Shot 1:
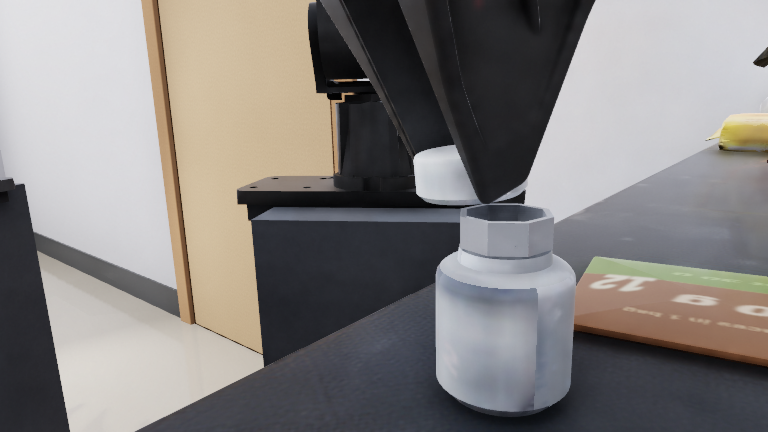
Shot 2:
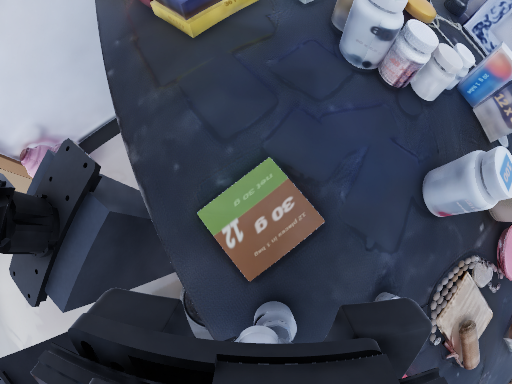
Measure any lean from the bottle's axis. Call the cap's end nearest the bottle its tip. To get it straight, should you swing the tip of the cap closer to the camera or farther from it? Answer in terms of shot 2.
farther
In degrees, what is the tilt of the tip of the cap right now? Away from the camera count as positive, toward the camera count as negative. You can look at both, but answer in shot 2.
-4.2°
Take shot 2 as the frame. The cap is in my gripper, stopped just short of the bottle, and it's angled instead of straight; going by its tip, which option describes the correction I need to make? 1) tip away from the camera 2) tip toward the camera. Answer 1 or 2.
1
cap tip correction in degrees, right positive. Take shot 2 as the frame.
-1.6
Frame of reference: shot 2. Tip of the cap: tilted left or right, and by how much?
Right by 1.6°
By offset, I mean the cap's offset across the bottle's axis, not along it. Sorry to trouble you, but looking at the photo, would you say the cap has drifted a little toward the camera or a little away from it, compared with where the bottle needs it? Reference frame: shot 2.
away
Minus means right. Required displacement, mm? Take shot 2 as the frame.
-12 mm
